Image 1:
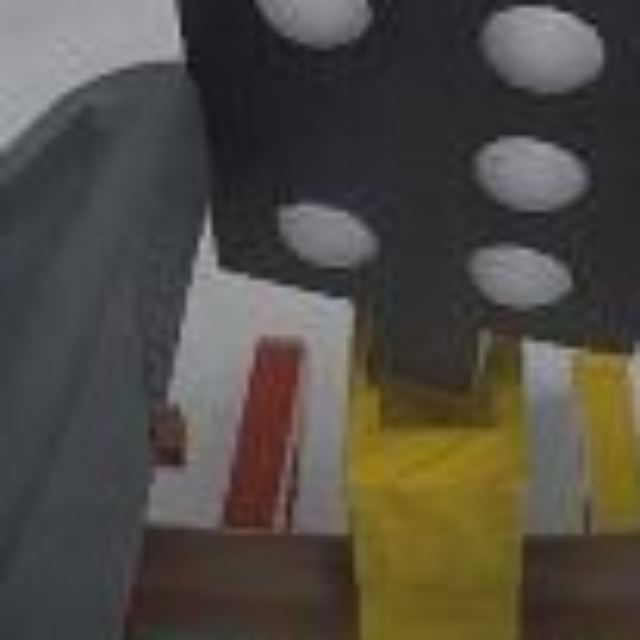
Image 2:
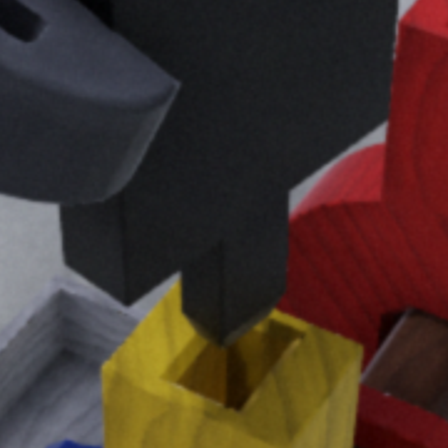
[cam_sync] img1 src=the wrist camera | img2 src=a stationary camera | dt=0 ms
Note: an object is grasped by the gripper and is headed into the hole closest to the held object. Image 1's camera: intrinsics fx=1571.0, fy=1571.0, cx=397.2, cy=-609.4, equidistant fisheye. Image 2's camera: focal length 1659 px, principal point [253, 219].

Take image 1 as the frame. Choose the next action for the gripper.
Roll the object 14° counterclockwise, as seen from its upper end. Then guide it straight in.

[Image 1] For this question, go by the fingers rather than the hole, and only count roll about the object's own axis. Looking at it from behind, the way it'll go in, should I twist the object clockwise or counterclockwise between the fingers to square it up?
counterclockwise
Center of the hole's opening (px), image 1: [436, 388]
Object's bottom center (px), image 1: [430, 374]
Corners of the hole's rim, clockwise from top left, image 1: [374, 351], [499, 351], [500, 426], [370, 425]
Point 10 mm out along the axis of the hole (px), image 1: [434, 329]
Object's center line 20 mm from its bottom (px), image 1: [434, 244]
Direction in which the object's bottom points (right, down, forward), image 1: [0.00, 0.89, 0.45]
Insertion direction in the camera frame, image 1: [0.03, 0.90, 0.44]
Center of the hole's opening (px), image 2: [233, 355]
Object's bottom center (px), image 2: [233, 324]
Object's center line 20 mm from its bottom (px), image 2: [234, 139]
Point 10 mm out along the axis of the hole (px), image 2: [237, 268]
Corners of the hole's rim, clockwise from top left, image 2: [226, 305], [298, 334], [241, 408], [167, 377]
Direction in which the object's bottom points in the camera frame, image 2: [-0.01, 0.74, 0.67]
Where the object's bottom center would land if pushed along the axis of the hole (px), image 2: [232, 351]
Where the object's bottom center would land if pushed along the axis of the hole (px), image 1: [431, 392]

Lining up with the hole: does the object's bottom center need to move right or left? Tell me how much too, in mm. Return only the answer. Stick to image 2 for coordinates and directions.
0.1 mm right
